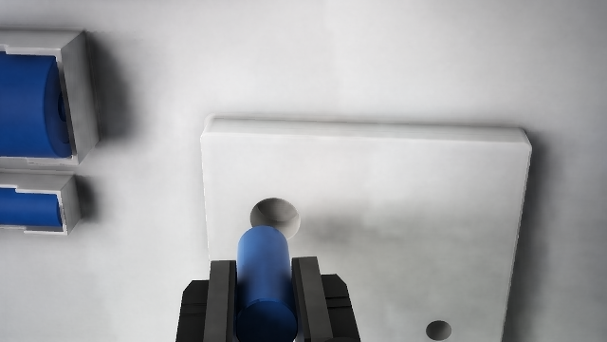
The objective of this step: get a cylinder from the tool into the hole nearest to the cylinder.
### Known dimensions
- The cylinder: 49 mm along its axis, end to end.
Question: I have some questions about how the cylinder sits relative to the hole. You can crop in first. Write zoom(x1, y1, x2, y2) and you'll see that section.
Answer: zoom(160, 112, 390, 342)
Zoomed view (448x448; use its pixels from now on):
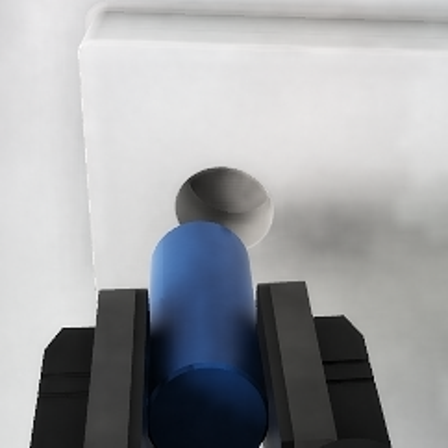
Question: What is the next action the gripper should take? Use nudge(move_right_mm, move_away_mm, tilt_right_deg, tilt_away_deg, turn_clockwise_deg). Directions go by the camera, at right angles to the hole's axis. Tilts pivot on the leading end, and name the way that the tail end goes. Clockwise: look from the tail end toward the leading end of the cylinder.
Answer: nudge(1.8, -0.4, -7, 11, 0)
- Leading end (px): [200, 266]
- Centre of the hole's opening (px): [223, 210]
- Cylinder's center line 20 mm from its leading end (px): [202, 320]
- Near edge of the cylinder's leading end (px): [209, 220]
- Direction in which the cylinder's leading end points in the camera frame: [-0.07, -0.30, 0.95]
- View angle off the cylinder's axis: 24°
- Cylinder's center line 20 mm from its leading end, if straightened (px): [182, 339]
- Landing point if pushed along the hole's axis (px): [213, 210]
